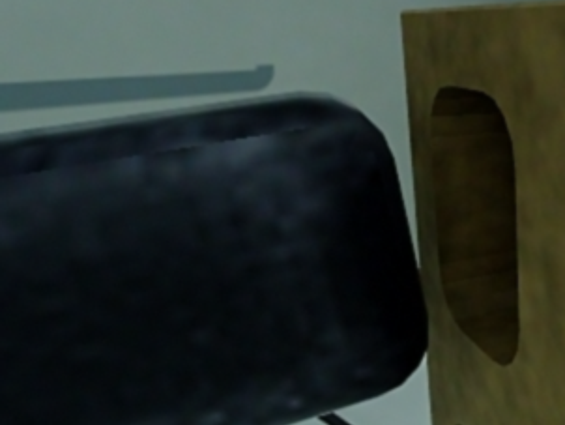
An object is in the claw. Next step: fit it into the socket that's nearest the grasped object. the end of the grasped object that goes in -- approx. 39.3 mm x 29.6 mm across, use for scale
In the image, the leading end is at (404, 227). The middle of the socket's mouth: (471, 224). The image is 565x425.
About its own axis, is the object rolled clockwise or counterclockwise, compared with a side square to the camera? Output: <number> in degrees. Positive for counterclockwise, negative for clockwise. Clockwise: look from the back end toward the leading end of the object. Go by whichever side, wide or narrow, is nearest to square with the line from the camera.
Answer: -17
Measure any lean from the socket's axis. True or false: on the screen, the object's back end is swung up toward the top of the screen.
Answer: False
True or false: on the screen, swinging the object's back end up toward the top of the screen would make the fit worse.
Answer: False
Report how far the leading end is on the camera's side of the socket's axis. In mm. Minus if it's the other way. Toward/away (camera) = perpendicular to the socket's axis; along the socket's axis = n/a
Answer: 2
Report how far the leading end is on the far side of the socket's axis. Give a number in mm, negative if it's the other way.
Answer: -2
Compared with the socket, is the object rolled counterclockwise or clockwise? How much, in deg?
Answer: counterclockwise, 1°
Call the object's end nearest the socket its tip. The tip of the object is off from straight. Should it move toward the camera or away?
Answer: away
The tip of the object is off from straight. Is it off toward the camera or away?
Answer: toward
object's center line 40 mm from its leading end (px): (56, 307)
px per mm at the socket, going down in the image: 6.7
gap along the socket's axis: 10 mm
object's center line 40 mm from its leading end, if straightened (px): (29, 284)
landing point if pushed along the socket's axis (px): (475, 217)
